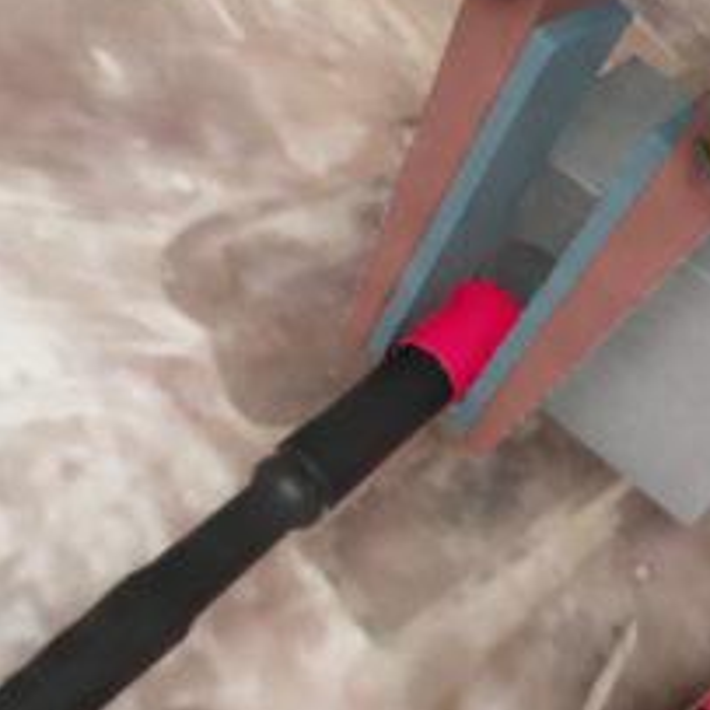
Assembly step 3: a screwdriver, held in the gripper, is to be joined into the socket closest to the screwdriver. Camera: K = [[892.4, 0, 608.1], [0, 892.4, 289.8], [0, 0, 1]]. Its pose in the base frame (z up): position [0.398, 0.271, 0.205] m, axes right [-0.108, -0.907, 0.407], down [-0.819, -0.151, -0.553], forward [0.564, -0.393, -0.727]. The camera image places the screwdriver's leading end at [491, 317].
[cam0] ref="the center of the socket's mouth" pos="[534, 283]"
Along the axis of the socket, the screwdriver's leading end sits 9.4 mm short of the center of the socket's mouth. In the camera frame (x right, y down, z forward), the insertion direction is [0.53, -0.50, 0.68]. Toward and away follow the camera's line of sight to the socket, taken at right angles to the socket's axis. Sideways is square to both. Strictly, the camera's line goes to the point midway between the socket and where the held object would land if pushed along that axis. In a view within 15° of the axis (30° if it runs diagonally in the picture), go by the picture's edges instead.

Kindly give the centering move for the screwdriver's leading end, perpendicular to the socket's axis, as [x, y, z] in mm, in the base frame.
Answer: [-0.5, -0.6, 2.0]
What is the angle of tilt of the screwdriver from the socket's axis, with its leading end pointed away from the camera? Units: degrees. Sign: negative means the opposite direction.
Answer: 1
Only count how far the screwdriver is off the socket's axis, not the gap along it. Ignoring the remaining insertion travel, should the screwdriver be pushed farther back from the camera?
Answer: No.
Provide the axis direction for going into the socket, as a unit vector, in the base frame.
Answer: [0.74, -0.67, 0.00]
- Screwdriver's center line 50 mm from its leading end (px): [232, 539]
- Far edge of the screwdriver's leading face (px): [470, 335]
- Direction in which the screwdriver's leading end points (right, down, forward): [0.52, -0.50, 0.69]
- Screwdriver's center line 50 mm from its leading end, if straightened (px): [228, 539]
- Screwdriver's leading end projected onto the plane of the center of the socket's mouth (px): [526, 287]
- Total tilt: 1°
